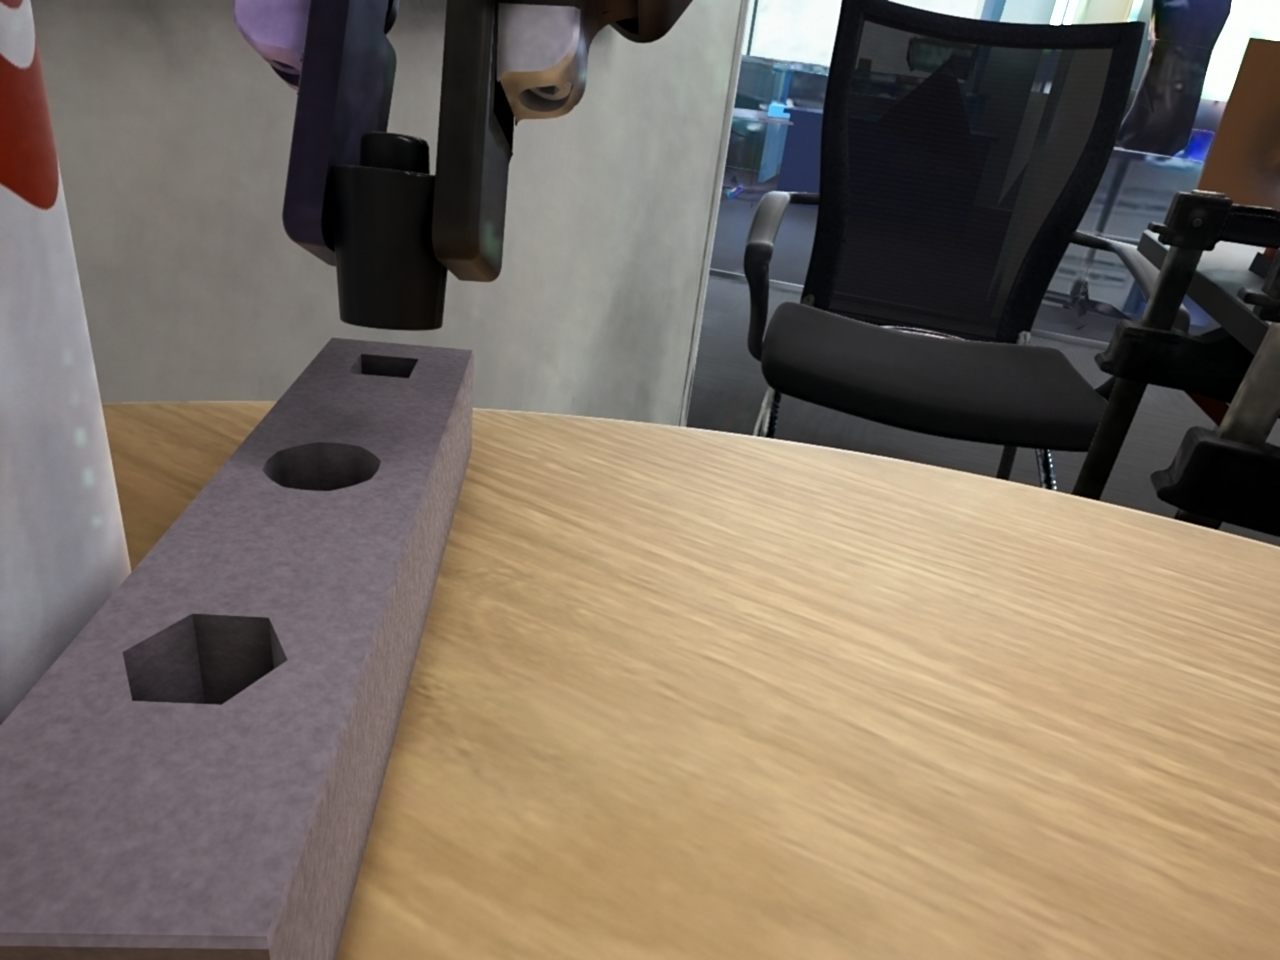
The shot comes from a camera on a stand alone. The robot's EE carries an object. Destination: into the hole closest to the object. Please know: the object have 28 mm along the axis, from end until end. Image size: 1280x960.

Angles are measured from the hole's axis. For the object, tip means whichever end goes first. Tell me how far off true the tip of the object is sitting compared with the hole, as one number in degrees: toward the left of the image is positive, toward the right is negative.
2.3°
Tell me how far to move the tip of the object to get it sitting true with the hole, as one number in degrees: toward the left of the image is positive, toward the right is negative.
-2.3°
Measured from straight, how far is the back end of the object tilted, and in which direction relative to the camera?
10.6°, away from the camera
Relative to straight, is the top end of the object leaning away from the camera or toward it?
It leans 10.6 degrees away from the camera.
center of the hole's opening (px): (323, 465)
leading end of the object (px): (391, 324)
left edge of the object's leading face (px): (339, 321)
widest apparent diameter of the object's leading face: 103 px
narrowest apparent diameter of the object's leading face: 12 px
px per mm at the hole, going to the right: 6.4
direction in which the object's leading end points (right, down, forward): [-0.10, 0.96, 0.27]
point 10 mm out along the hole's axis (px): (319, 410)
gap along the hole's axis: 24.7 mm
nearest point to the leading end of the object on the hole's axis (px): (315, 322)
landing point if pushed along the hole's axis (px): (394, 463)
